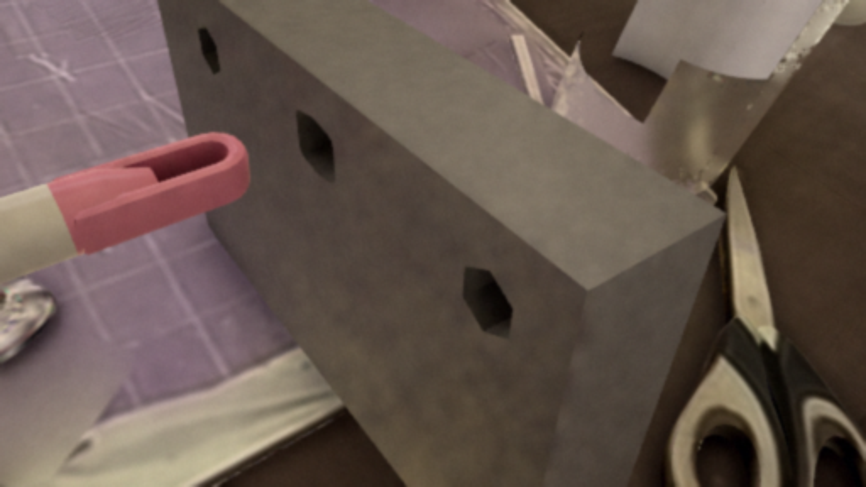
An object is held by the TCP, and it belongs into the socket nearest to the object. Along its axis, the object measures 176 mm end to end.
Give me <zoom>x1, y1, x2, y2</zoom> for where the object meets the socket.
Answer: <zoom>0, 0, 440, 440</zoom>
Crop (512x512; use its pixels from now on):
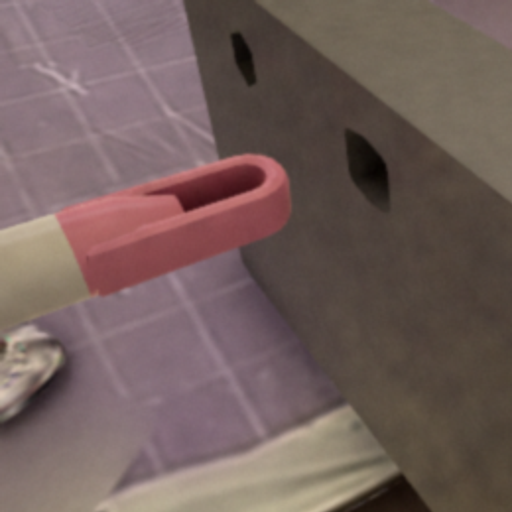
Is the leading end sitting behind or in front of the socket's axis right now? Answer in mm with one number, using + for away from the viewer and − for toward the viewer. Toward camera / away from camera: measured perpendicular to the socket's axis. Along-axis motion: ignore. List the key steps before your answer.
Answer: Leading end at (286, 184), socket at (367, 171)
Gap along the axis ≈ 14.3 mm
Pushed straight in, it lands at (364, 158)
Its miss has a component of 1.5 px toward the viewer
Scale that way ≈ 2.21 px/mm
Offset = 1.5 / 2.21 = 0.7 mm
Answer: -0.7
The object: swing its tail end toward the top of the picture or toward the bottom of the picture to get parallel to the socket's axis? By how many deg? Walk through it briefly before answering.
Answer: Leading end at (286, 184)
30 mm back along its center line: (93, 249)
If it were straight, that would be at (93, 247)
The difference has a component of 1.5 px toward the bottom of the picture
At about 7.07 px/mm, that's 1.5 / 7.07 = 0.2 mm
Its tail end leans asin(0.2 / 30) = 0° that way
Answer: 0°
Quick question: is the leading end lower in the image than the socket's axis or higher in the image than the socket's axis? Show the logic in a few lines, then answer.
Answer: Leading end at (286, 184), socket at (367, 171)
Gap along the axis ≈ 14.3 mm
Pushed straight in, it lands at (364, 158)
Its miss has a component of 12.4 px toward the top of the picture
Scale that way ≈ 5.97 px/mm
Offset = 12.4 / 5.97 = 2.1 mm
Answer: higher
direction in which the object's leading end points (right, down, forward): [0.80, -0.37, 0.47]
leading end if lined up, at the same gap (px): (289, 197)
